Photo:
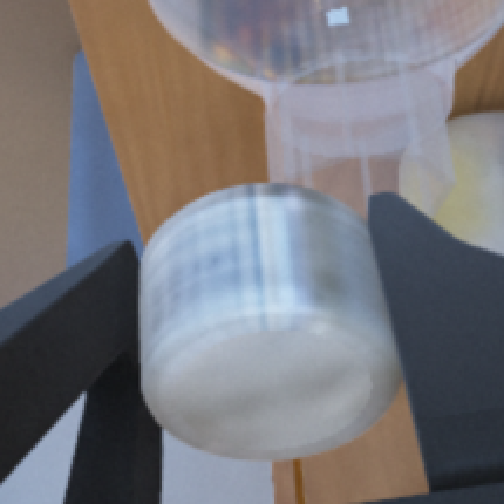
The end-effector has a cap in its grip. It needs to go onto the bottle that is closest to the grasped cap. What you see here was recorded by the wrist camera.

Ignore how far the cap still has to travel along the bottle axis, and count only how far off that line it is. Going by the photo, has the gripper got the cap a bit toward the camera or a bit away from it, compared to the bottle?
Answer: A bit toward the camera, 6.4 mm.
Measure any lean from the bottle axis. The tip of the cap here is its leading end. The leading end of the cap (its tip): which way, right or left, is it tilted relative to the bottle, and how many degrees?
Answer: Left, 2°
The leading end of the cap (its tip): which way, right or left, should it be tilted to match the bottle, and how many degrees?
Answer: Right, 2°
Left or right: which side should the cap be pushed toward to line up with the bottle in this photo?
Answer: right
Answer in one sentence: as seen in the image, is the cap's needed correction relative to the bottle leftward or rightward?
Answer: Its needed correction is rightward.
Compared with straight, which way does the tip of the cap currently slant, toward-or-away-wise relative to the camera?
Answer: Away from the camera
